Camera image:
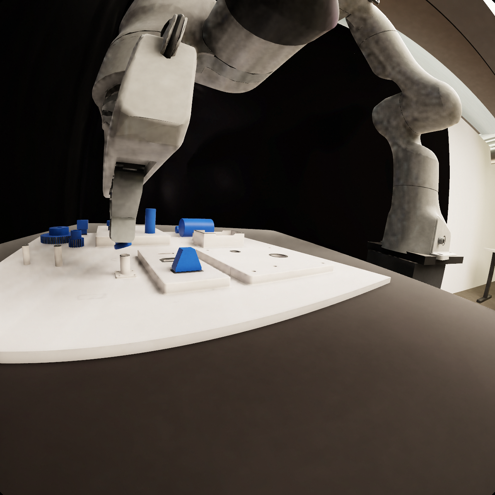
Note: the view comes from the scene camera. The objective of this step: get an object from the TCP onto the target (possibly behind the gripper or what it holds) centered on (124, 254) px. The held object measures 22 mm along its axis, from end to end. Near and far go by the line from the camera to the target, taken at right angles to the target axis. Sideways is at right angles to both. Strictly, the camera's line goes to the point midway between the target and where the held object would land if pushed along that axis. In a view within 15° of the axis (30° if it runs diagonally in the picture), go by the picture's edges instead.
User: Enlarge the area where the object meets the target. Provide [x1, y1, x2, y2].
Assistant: [80, 200, 180, 300]
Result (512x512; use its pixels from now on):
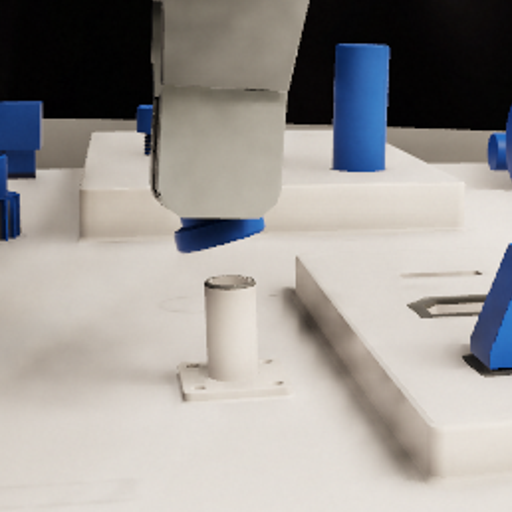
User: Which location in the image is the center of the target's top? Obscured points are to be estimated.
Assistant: (229, 280)
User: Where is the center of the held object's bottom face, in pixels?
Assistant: (222, 241)
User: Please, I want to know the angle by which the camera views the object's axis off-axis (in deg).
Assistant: 86 degrees
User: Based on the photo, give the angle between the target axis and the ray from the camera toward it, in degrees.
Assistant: 78 degrees
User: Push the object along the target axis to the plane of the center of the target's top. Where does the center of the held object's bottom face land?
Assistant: (222, 282)
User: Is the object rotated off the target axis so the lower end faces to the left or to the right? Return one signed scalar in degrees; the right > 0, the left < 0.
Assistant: 14
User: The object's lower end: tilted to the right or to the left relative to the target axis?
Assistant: right
